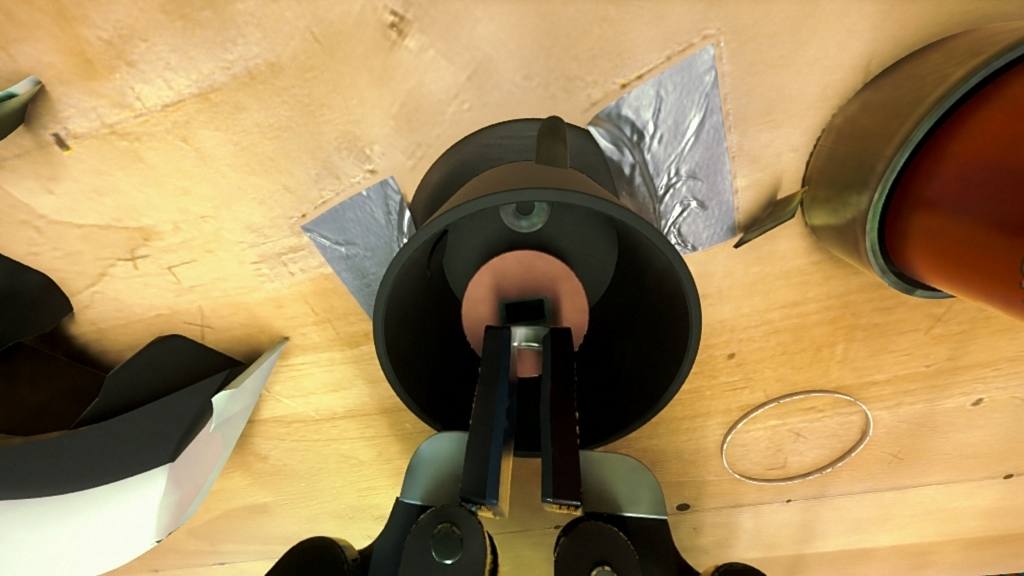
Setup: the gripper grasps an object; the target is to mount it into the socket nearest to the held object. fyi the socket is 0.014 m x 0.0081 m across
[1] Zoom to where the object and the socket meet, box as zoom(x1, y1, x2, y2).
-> zoom(480, 260, 610, 390)
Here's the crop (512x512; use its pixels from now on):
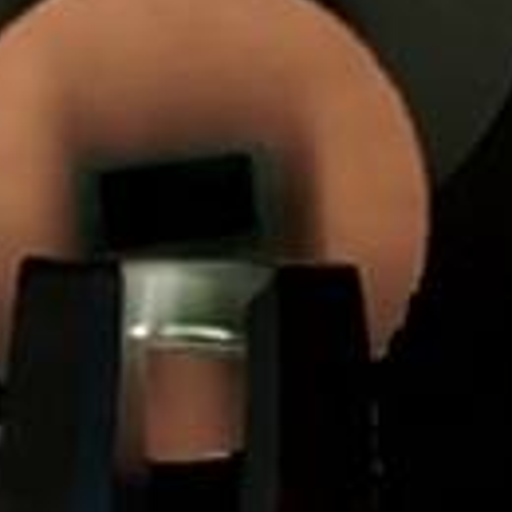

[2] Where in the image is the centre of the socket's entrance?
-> (175, 209)

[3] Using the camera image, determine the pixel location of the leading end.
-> (211, 324)

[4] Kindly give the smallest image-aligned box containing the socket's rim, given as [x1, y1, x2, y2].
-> [85, 149, 266, 269]

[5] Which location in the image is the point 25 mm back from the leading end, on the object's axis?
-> (196, 300)

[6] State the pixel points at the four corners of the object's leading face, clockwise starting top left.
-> (154, 291), (270, 296), (268, 358), (151, 352)

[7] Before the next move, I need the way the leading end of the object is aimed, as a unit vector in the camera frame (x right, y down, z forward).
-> [0.10, 0.22, 0.97]

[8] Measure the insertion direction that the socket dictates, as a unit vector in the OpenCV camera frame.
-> [0.05, 0.01, 1.00]

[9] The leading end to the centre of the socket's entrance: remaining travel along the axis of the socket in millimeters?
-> Can't tell exactly from nearly end-on: probably 1 to 13 mm. A look from the side would help.

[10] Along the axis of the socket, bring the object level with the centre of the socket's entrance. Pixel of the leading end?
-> (209, 312)

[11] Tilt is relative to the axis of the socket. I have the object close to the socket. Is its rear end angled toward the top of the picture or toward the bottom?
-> Top

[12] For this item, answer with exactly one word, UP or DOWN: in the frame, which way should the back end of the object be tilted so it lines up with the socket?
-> DOWN

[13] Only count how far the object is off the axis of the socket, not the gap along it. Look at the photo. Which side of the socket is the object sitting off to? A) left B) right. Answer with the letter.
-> B

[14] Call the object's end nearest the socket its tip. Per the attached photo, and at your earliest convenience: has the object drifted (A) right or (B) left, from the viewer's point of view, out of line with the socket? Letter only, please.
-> A

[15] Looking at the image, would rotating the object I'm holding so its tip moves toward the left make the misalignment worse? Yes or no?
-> No

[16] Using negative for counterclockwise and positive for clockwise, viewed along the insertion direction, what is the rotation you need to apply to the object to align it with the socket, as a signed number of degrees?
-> -10°

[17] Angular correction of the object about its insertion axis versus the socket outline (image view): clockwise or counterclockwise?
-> counterclockwise

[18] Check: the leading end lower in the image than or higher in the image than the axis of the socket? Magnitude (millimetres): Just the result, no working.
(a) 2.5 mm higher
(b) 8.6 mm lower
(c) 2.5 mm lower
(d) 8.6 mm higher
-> b

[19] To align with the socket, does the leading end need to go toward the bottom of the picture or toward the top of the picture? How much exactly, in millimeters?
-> Up, 8.6 mm

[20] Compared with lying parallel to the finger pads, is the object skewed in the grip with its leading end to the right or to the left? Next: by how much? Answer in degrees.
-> 0°
